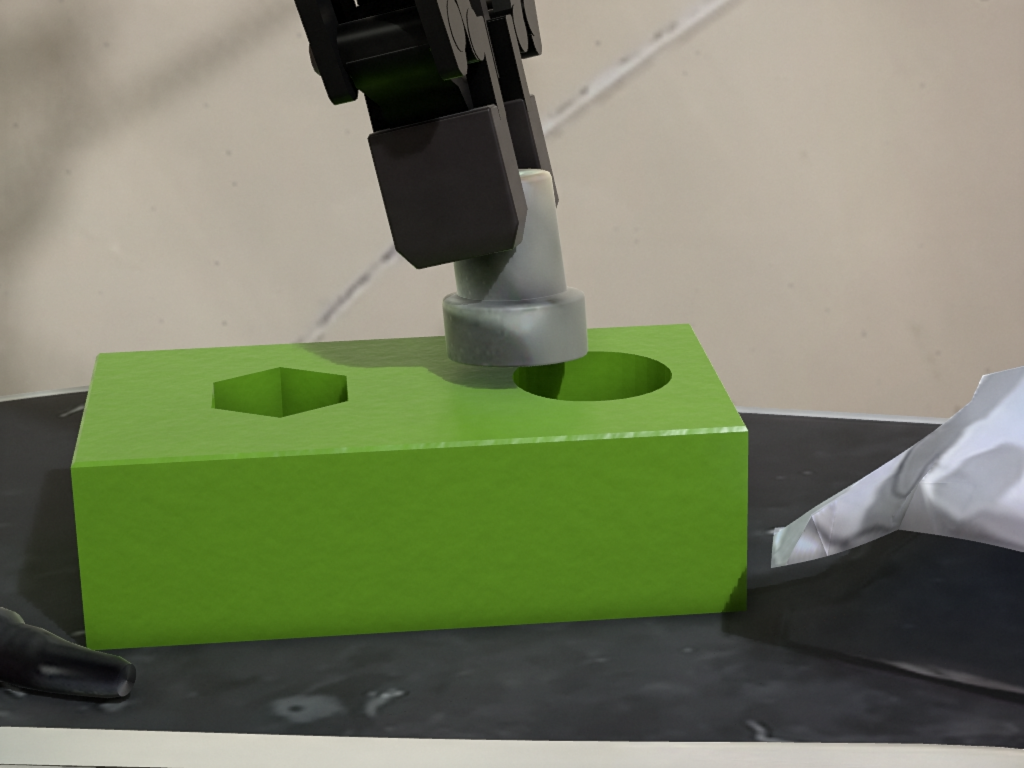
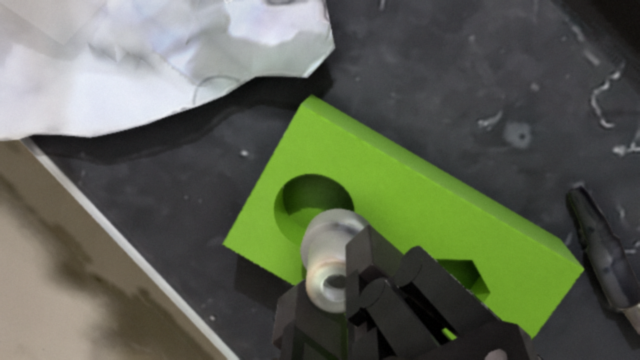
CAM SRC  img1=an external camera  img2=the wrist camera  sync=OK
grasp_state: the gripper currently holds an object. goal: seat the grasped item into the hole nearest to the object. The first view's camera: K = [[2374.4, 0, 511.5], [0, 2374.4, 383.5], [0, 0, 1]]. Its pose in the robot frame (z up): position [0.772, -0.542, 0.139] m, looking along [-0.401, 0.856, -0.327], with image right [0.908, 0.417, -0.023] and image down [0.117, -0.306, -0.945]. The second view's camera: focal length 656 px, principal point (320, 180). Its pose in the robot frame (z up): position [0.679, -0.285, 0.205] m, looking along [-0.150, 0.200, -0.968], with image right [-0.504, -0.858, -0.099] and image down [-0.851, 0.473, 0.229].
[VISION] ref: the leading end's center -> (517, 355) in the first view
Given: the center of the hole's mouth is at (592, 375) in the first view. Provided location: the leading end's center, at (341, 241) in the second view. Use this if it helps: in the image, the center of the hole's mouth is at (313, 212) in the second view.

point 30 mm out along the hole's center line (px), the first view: (589, 173)
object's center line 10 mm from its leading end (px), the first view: (514, 287)
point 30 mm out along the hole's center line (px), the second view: (300, 247)
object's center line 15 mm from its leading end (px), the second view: (333, 266)
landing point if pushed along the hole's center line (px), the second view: (341, 237)
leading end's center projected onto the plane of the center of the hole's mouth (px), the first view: (517, 373)
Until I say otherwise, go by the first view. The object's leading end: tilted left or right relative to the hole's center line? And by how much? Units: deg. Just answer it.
1° right
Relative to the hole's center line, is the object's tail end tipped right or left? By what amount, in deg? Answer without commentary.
1° left
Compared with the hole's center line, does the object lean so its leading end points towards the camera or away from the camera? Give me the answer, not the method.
towards
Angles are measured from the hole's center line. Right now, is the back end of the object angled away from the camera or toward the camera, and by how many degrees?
Away from the camera, 8 degrees
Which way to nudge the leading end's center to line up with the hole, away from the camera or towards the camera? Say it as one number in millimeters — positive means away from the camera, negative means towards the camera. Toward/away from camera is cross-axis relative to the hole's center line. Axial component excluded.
-1
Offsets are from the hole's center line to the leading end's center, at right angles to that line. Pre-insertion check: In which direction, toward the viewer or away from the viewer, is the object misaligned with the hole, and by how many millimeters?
Away from the viewer, 1 mm
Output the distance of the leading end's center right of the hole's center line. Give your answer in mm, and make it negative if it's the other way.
-11
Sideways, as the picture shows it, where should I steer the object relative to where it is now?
Further right
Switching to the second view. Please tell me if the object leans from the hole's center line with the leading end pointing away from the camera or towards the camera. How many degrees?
8° towards
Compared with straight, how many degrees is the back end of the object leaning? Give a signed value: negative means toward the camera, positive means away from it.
+8°
